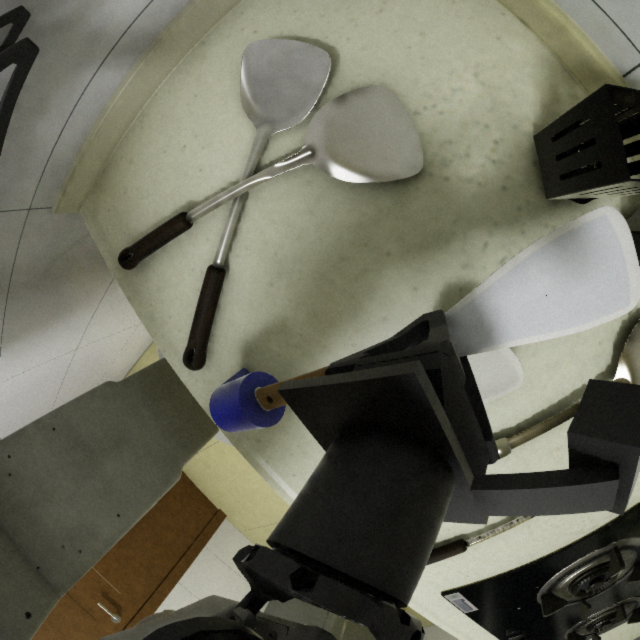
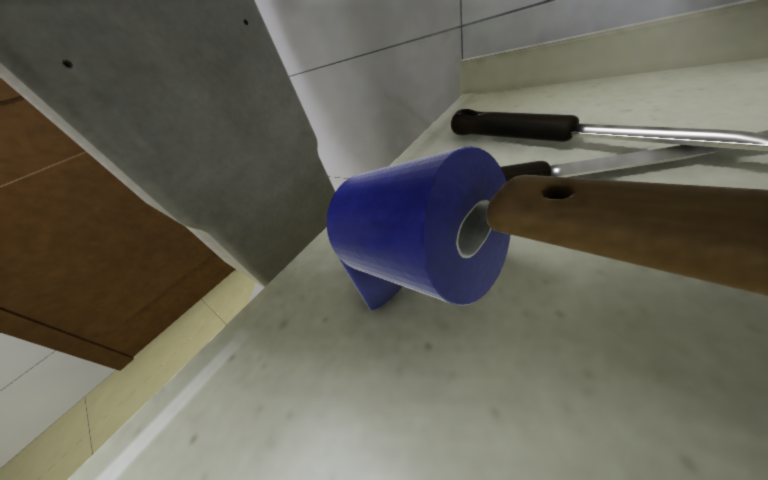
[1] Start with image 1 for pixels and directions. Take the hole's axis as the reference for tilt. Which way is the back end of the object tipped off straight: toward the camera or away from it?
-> The back end is tipped away from the camera.
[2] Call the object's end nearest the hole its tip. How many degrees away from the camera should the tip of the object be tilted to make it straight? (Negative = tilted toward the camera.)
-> 11°
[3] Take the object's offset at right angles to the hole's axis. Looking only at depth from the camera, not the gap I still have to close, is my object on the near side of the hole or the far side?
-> It's on the near side.
